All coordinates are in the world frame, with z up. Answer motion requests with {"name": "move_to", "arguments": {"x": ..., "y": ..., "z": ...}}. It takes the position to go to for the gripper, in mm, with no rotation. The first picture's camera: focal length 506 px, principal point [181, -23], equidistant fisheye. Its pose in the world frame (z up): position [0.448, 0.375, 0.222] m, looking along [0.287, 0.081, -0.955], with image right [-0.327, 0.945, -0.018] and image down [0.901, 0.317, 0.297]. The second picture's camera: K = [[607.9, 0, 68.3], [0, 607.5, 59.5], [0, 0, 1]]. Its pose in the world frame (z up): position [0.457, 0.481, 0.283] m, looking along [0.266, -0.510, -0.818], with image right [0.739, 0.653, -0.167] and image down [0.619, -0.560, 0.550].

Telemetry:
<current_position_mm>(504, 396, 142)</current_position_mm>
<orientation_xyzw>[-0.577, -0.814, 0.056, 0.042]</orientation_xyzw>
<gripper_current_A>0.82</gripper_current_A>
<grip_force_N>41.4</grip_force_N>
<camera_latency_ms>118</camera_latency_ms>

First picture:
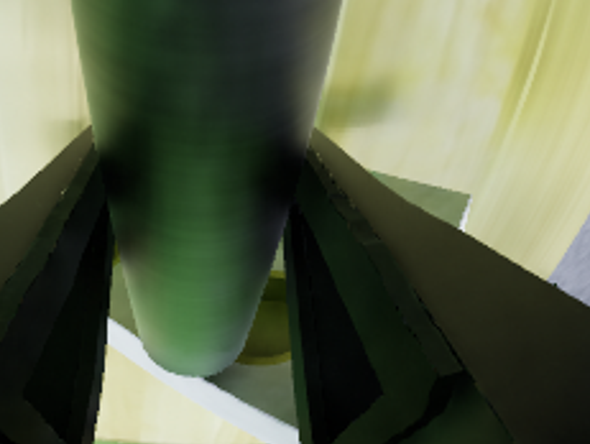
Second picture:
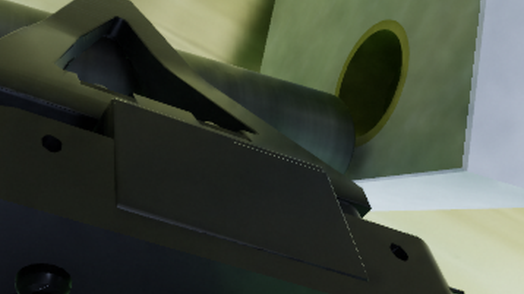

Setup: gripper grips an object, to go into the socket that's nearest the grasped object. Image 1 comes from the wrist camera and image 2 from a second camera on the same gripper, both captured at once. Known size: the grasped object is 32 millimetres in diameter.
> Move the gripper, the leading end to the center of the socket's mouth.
{"name": "move_to", "arguments": {"x": 500, "y": 418, "z": 135}}
